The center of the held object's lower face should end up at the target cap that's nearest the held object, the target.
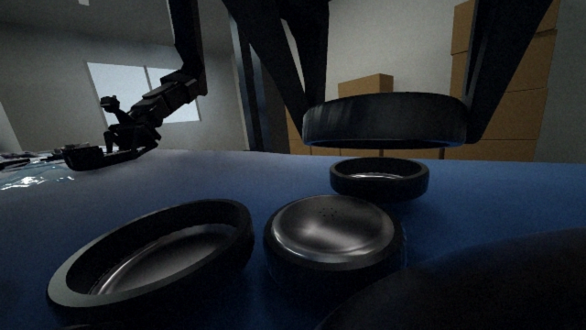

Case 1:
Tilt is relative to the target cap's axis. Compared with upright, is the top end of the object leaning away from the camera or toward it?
away
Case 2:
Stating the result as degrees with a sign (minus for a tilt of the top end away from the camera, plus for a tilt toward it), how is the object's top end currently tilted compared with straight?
-13°
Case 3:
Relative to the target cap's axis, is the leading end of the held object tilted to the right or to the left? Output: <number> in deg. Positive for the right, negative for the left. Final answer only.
-5
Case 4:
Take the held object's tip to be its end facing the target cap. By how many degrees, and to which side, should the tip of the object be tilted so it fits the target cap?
5° to the right
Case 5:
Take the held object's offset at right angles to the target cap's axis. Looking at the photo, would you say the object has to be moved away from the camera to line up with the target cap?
No
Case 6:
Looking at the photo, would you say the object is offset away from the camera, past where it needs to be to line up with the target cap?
Yes
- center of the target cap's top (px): [327, 212]
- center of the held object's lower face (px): [371, 145]
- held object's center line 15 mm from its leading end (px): [373, 109]
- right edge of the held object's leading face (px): [454, 147]
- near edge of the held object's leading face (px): [386, 138]
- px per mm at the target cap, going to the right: 2.4
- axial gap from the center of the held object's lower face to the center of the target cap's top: 25.1 mm
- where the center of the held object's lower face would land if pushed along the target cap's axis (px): [371, 201]
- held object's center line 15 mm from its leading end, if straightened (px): [371, 108]
